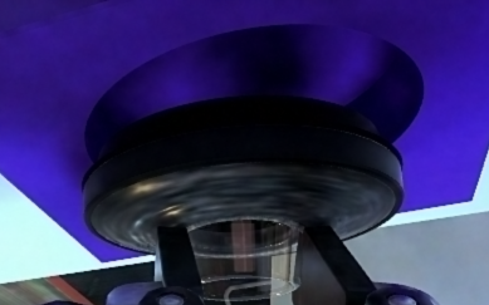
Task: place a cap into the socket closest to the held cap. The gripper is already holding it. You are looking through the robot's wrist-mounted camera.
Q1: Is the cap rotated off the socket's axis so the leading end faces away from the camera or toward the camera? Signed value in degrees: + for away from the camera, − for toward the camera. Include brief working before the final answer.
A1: If it were straight, the cap would be seen about 63° from end-on
It's seen about 67° from end-on
Its tail end leans 67 - 63 = 4° away from the camera, so its leading end points toward the camera
Answer: -4

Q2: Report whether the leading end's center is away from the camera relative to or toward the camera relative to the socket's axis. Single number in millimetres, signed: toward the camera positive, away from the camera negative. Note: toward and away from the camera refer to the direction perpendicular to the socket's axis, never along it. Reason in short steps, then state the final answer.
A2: Leading end at [233, 161], socket at [247, 132]
Gap along the axis ≈ 5.8 mm
Pushed straight in, it lands at [231, 142]
Its miss has a component of 6.7 px away from the camera
Scale that way ≈ 1.93 px/mm
Offset = 6.7 / 1.93 = 3.5 mm
Answer: -3.5

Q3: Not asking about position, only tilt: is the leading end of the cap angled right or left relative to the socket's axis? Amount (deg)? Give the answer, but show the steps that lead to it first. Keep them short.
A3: Leading end at [233, 161]
30 mm back along its center line: [240, 276]
If it were straight, that would be at [247, 272]
The difference has a component of 7.8 px left
At about 4.23 px/mm, that's 7.8 / 4.23 = 1.8 mm
Its tail end leans asin(1.8 / 30) = 3° that way, so its leading end points right
Answer: right, 3°

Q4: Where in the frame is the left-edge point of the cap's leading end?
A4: [101, 174]

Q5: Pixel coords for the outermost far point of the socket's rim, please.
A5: [254, 198]

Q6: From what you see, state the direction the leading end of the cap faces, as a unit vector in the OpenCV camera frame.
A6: [0.00, -0.96, 0.27]
